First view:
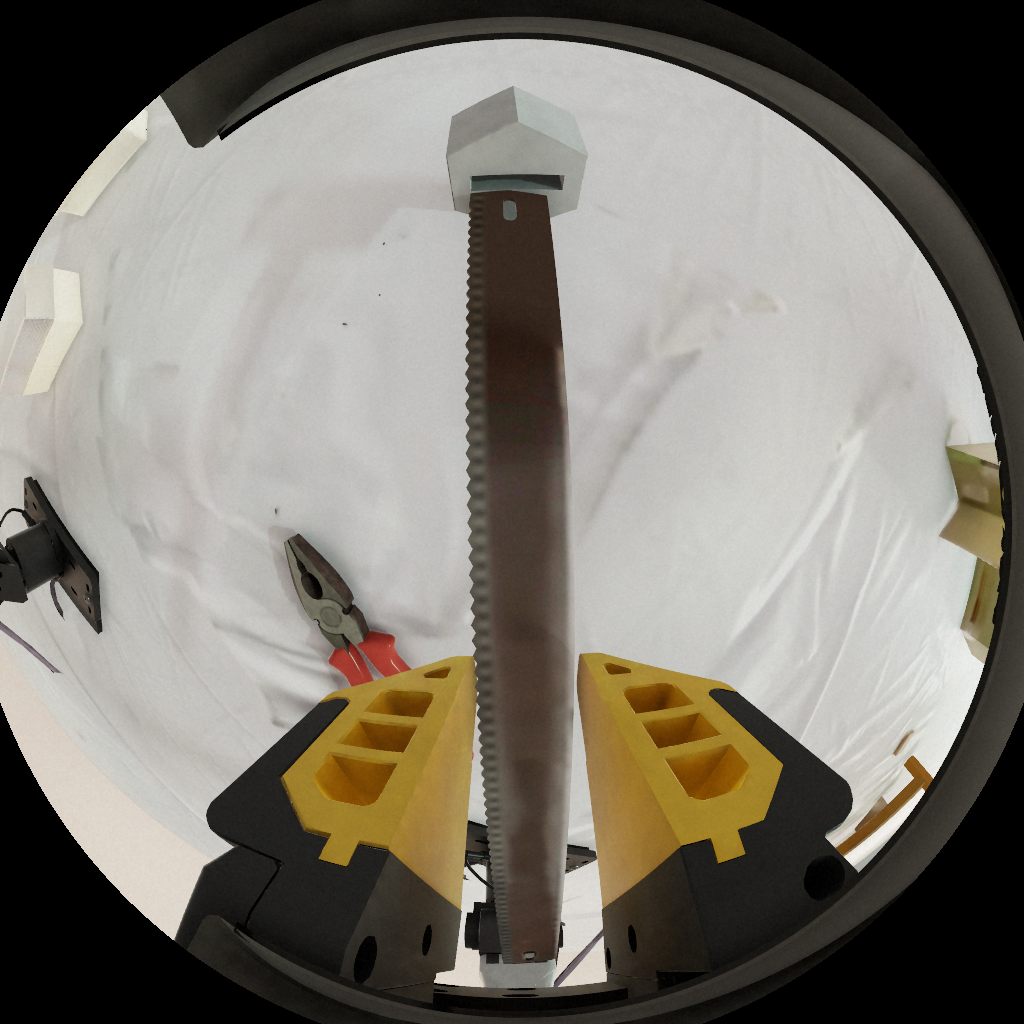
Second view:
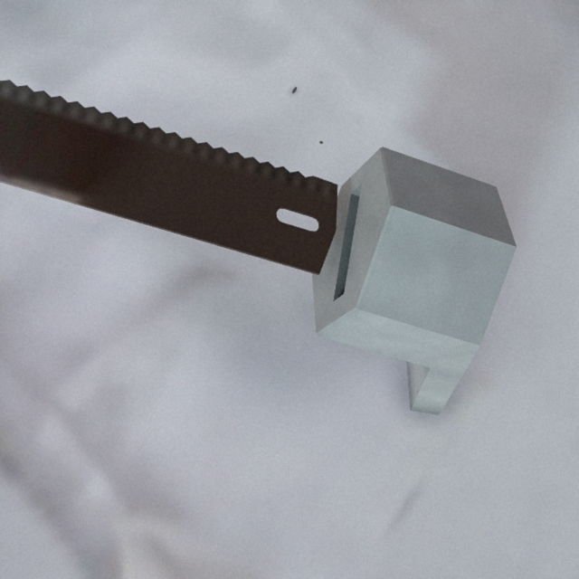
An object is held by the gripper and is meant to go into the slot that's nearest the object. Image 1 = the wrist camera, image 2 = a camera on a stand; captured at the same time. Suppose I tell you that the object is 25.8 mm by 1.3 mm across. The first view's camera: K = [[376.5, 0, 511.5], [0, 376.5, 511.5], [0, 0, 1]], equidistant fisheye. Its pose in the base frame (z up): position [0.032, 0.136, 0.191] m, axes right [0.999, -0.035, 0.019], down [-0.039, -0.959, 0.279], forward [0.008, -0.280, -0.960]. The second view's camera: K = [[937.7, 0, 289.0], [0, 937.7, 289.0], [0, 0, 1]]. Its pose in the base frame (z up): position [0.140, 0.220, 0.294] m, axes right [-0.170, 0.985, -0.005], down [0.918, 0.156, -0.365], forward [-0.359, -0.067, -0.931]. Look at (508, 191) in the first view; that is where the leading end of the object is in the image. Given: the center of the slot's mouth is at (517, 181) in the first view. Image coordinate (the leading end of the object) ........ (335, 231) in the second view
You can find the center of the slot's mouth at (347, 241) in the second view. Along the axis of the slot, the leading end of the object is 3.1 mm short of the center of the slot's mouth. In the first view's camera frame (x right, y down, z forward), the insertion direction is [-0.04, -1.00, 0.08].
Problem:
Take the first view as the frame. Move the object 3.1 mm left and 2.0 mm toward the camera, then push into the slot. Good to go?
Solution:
Not yet. That move goes the wrong way. Tilt the object's tail end 2.8° toward the camera, pivoting on its leading end. Roll it 4.0° counterclockwise, as seen from its tail end. Move the object 3.1 mm right and 2.0 mm toward the camera. Then push it straight in.
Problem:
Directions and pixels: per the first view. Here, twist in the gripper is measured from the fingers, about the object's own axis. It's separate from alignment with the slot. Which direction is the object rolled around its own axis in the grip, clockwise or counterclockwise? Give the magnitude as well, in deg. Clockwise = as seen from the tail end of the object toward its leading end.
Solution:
5.5° clockwise
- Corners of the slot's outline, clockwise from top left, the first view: (469, 176), (564, 175), (562, 190), (471, 191)
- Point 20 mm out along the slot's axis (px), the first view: (520, 215)
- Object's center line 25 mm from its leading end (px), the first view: (510, 239)
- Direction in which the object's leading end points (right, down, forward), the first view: [-0.03, -1.00, 0.03]
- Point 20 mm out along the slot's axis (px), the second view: (276, 219)
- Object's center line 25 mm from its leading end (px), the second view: (244, 203)
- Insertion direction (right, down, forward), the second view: [0.92, 0.27, 0.27]
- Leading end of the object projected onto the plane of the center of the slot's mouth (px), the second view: (345, 234)
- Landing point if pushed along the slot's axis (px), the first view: (508, 186)
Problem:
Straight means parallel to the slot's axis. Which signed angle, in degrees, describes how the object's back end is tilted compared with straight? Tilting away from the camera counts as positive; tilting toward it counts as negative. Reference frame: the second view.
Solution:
+2.8°
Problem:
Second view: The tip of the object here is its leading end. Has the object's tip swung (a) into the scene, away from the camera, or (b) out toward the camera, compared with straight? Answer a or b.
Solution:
b
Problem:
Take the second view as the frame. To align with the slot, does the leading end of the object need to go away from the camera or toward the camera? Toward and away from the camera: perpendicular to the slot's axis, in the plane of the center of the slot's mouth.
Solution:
Toward
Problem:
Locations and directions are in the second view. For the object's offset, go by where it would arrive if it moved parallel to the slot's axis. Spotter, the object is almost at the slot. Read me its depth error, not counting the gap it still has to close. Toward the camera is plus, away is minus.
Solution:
-3.3 mm
